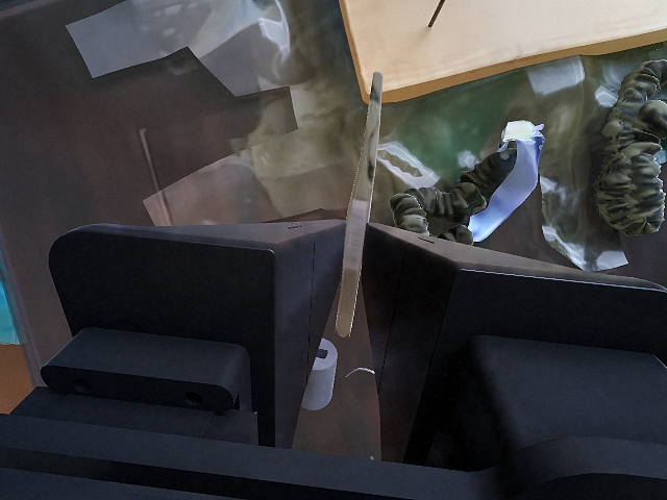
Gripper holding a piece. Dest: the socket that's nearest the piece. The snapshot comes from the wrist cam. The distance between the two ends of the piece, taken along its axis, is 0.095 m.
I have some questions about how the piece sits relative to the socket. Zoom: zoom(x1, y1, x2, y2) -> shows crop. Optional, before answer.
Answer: zoom(290, 260, 400, 370)
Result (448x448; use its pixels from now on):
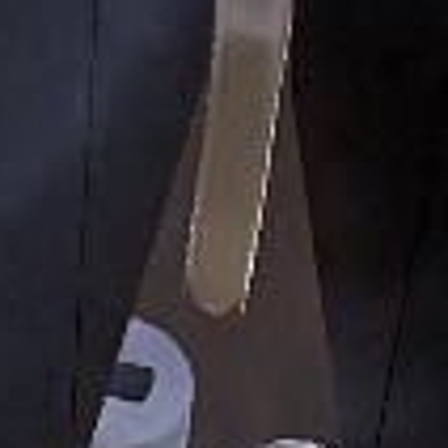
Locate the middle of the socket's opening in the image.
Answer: (109, 378)
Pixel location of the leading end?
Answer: (213, 313)
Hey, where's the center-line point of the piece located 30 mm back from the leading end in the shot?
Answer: (247, 69)
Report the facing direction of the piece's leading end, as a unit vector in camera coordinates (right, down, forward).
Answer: [-0.08, 0.83, 0.55]
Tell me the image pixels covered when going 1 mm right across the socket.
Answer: 9.9
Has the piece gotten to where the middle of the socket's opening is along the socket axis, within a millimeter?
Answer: No
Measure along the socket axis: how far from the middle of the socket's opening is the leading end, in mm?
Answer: 9.4 mm
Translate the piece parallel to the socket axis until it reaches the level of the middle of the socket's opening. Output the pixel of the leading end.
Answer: (204, 378)
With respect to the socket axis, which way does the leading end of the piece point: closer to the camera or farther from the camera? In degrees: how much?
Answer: 0°
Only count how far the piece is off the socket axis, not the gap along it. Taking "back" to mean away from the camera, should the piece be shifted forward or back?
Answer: forward
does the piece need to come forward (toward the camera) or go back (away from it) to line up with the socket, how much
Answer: forward, 1.4 mm
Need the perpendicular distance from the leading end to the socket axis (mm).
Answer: 9.6 mm
